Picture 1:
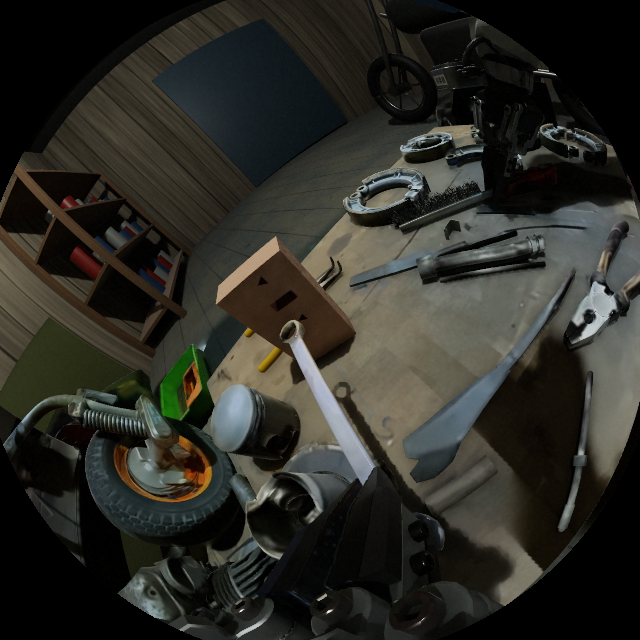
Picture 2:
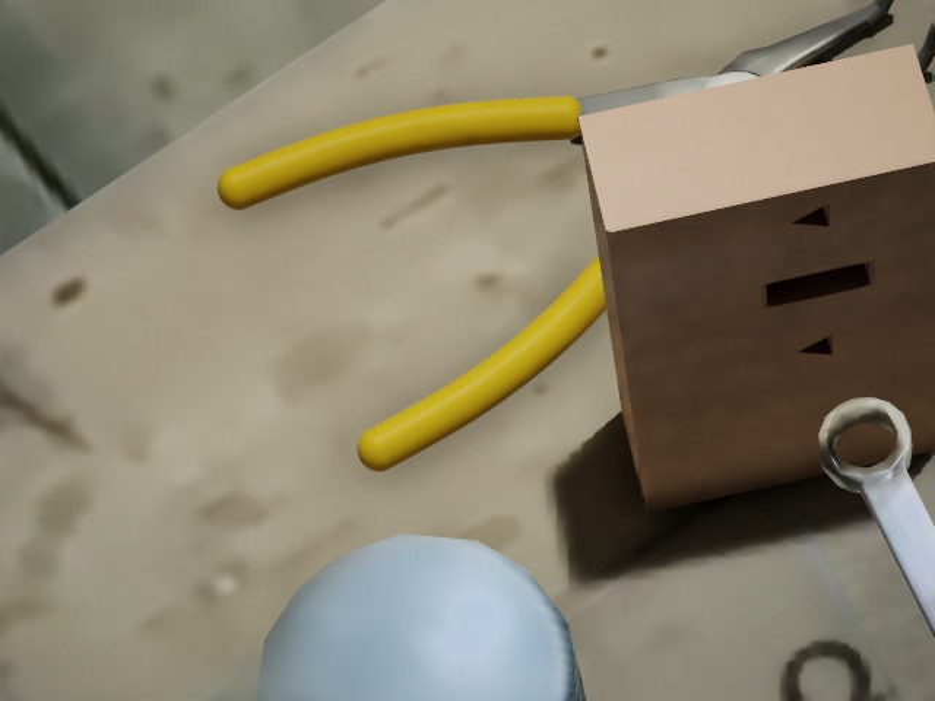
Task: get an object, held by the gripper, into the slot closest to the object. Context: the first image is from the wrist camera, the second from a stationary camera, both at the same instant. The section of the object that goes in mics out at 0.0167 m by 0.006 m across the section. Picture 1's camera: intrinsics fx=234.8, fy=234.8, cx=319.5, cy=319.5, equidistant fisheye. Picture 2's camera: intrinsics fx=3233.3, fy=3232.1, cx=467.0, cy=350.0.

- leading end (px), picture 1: [288, 325]
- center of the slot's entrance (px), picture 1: [283, 301]
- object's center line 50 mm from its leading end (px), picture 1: [316, 381]
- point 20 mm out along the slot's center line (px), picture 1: [288, 318]
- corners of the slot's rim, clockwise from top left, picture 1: [270, 305], [290, 290], [297, 297], [277, 311]
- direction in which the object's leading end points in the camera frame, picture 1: [-0.38, -0.54, 0.75]
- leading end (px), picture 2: [846, 408]
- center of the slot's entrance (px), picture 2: [818, 284]
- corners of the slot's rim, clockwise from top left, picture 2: [765, 284], [870, 261], [870, 285], [767, 307]
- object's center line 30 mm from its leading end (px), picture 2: [917, 544]
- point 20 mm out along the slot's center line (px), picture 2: [844, 377]
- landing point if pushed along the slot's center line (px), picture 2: [812, 286]
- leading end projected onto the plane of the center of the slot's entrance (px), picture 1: [283, 302]

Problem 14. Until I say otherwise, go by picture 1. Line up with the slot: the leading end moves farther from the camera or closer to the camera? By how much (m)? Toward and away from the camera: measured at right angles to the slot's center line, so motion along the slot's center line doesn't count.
closer, 0.0006 m

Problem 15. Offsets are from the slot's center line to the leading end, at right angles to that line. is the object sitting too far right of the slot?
no

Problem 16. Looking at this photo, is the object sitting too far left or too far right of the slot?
It's sitting too far left.

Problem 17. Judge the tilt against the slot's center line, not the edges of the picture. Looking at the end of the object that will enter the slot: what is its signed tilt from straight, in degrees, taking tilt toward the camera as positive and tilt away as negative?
-6°

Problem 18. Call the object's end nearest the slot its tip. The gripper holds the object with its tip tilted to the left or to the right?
The tip is tilted to the left.

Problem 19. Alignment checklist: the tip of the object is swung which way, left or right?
left

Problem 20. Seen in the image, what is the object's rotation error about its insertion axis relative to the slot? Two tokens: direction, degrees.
anticlockwise 4

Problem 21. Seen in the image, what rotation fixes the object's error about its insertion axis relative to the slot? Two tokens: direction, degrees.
clockwise 4
